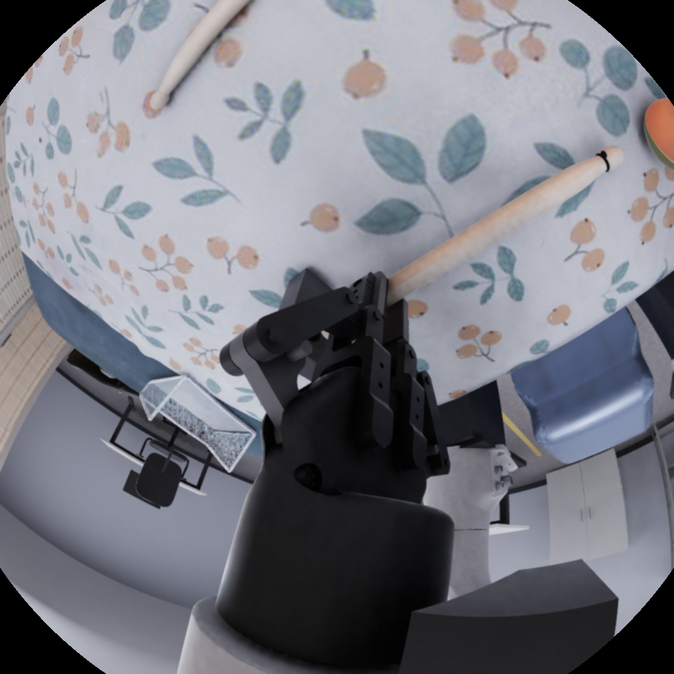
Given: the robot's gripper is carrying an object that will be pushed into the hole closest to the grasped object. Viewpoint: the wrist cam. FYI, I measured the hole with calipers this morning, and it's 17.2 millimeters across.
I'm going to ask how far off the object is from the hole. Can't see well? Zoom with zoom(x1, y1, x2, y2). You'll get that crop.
zoom(270, 280, 370, 380)
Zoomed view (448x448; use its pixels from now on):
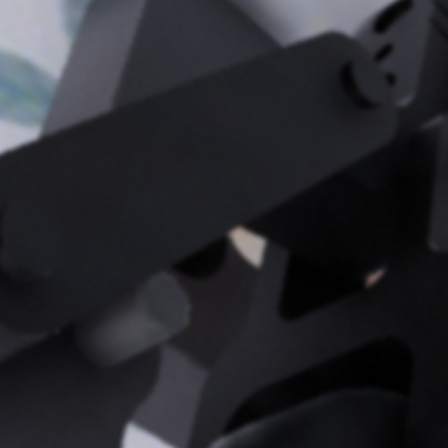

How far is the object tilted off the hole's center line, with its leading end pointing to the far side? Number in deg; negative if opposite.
-6

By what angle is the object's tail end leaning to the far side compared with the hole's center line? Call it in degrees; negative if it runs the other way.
6

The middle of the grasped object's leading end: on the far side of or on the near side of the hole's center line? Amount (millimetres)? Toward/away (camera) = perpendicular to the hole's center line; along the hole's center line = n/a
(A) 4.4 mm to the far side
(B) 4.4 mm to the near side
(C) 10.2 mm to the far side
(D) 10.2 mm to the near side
A

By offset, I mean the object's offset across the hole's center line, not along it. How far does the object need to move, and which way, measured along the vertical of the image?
5.6 mm toward the top

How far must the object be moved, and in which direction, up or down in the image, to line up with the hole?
5.6 mm up
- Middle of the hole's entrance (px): (186, 227)
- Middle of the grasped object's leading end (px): (246, 236)
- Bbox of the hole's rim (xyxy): [144, 175, 226, 279]
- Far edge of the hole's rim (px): (217, 211)
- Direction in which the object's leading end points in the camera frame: [-0.74, 0.45, 0.49]
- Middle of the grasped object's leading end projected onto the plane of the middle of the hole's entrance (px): (219, 250)
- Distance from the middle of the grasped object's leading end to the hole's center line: 7.2 mm
